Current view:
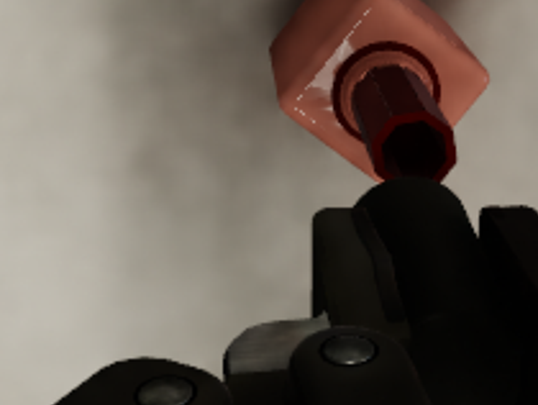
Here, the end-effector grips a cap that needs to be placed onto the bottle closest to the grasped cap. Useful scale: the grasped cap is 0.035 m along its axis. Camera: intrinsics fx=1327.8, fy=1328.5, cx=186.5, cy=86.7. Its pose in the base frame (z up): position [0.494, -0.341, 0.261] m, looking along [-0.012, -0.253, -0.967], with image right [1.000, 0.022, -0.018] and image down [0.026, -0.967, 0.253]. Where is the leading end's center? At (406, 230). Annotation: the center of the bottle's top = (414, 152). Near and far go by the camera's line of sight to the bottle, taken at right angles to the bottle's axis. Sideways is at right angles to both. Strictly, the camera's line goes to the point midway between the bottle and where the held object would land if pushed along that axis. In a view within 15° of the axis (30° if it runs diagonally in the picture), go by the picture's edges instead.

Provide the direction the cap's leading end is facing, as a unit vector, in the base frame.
[-0.02, 0.12, -0.99]
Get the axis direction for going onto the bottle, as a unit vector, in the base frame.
[0.00, 0.00, -1.00]
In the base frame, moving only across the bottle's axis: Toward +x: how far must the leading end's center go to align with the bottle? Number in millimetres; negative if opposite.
2.4
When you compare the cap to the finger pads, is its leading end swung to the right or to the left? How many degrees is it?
0°
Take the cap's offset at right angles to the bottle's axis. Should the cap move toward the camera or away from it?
toward
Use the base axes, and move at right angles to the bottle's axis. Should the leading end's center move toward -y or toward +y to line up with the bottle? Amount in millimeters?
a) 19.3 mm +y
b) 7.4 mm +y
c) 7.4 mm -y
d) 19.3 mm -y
b
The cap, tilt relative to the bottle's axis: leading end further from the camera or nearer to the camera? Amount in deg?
nearer, 7°
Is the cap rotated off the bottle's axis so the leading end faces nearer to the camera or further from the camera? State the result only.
nearer
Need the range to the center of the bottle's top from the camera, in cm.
19.5 cm
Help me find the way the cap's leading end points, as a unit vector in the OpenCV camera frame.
[0.00, -0.37, 0.93]
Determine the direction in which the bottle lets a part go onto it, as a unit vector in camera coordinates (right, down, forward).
[0.02, -0.25, 0.97]
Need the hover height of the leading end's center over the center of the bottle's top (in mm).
12.4 mm
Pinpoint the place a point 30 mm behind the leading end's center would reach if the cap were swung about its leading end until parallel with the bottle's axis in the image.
(443, 324)
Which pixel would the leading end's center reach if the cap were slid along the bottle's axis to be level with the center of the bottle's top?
(394, 200)
